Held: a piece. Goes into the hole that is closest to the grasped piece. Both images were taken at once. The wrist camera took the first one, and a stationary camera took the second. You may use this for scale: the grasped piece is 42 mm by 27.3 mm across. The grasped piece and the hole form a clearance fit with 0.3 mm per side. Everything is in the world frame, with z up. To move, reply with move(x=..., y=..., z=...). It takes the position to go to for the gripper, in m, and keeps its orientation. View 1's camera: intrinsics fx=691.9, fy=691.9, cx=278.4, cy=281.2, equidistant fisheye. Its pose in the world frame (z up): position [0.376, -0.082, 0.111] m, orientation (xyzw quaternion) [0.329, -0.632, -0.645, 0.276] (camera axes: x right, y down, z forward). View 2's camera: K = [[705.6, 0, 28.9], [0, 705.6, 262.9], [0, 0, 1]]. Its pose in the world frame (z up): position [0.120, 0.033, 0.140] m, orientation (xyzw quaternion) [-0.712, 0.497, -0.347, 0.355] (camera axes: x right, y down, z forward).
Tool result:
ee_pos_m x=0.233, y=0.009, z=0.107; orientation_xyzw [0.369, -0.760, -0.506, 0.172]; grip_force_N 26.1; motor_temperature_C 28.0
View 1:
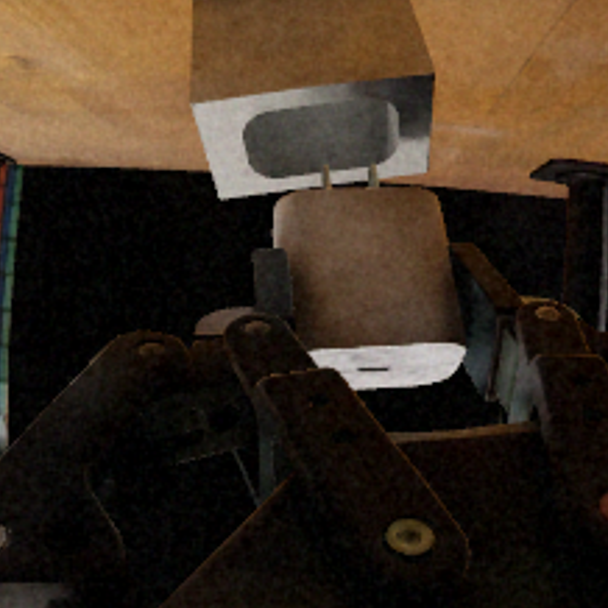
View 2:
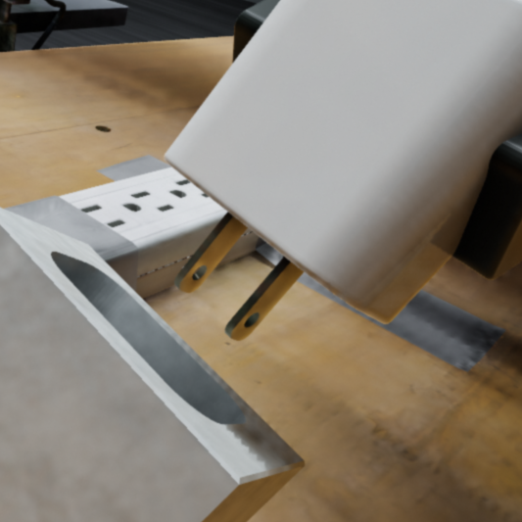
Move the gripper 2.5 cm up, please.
move(x=0.233, y=0.009, z=0.132)
